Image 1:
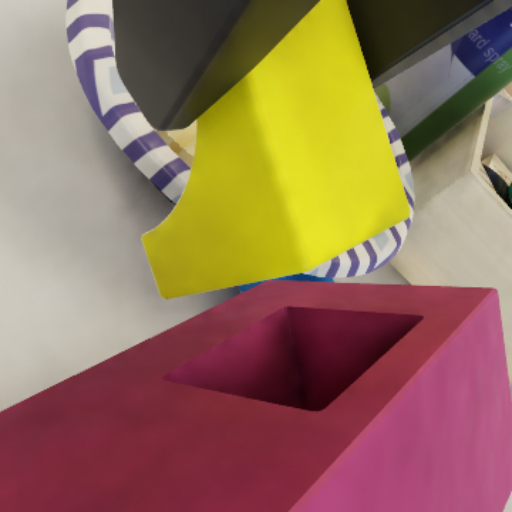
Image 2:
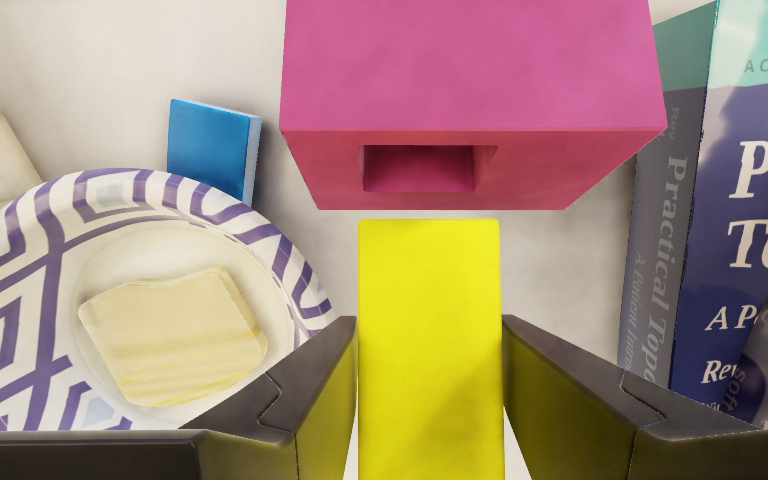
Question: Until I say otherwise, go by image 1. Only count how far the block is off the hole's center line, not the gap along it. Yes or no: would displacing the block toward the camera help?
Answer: No
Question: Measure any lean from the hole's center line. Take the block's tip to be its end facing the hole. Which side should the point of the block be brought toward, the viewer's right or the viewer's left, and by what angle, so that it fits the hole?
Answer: The viewer's left, 7.6°
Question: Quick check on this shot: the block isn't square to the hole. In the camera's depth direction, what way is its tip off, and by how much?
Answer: Toward the camera, 6.3°
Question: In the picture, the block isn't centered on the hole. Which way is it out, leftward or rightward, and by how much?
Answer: Rightward, 1.5 mm
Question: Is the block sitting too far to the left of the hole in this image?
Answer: No
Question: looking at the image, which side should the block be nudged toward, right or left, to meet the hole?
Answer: left
